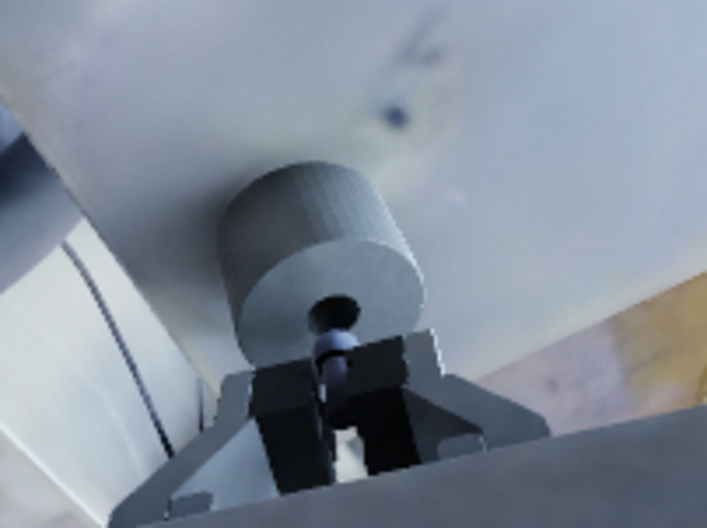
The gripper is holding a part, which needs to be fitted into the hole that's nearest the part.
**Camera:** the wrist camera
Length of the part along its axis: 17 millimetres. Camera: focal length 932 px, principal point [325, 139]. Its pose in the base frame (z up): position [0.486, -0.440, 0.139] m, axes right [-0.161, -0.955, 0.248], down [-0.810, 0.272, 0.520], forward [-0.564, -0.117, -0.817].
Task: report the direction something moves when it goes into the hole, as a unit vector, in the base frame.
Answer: [0.00, 0.00, -1.00]

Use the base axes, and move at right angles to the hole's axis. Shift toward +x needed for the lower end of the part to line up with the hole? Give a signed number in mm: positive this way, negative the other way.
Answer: 3.0

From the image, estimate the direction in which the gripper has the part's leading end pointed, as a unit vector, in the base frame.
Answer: [-0.13, -0.19, -0.97]

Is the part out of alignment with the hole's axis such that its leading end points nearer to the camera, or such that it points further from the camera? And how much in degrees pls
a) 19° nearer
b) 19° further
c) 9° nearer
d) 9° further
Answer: d

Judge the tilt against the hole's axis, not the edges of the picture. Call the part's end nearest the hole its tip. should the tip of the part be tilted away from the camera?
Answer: no

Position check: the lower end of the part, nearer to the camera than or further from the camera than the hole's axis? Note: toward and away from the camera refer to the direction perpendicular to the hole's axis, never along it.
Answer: further

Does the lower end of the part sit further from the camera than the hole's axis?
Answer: yes

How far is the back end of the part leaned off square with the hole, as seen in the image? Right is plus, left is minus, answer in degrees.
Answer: -10°

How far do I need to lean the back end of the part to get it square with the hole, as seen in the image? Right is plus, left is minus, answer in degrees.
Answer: 10°

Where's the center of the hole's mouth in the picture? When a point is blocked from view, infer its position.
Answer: [333, 316]

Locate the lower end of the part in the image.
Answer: [335, 348]

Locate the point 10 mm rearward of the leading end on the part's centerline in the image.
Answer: [339, 388]

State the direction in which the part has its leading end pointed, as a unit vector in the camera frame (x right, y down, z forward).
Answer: [-0.04, -0.45, 0.89]

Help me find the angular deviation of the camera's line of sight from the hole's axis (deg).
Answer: 45°

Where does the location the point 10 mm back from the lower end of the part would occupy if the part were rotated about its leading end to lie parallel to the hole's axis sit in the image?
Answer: [351, 391]

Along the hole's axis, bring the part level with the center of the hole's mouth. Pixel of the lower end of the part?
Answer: [329, 330]

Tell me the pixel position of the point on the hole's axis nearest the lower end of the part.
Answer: [339, 334]
